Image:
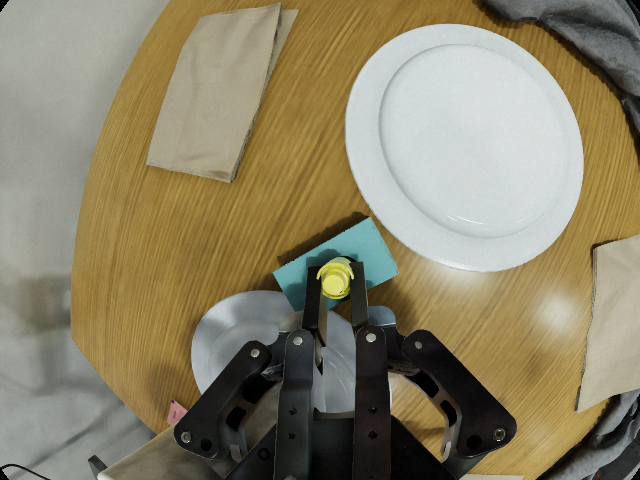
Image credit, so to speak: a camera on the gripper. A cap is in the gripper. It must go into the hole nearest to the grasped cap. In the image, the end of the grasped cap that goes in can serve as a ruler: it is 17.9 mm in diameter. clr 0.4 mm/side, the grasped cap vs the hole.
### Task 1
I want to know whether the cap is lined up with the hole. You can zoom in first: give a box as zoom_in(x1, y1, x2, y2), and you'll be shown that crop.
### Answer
zoom_in(280, 220, 380, 320)
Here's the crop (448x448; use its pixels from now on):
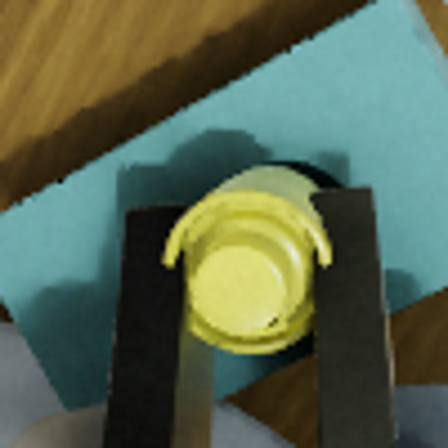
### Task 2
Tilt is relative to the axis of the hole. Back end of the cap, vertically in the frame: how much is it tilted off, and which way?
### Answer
2°, down
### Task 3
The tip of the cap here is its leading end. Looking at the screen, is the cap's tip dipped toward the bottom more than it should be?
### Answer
No
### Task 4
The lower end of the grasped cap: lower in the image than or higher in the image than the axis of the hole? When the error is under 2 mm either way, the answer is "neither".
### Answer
neither
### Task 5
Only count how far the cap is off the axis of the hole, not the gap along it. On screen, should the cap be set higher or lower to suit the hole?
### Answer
lower
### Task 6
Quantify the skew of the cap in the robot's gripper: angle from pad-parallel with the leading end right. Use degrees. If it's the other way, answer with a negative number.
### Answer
4
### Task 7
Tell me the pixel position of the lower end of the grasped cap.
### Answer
x=271, y=225
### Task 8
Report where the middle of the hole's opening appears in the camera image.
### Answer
x=287, y=233
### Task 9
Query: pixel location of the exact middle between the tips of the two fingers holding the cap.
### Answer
x=260, y=249
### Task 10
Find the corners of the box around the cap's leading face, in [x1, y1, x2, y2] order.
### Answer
[210, 164, 333, 285]
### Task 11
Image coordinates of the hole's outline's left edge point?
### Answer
x=215, y=230
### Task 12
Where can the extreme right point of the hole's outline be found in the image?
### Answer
x=361, y=236
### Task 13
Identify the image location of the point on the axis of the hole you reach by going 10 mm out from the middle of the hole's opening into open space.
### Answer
x=275, y=251
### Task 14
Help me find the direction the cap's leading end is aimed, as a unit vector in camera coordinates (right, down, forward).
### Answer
[0.20, -0.14, 0.97]
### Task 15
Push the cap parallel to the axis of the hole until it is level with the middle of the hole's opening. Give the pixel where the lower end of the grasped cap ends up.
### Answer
x=274, y=221
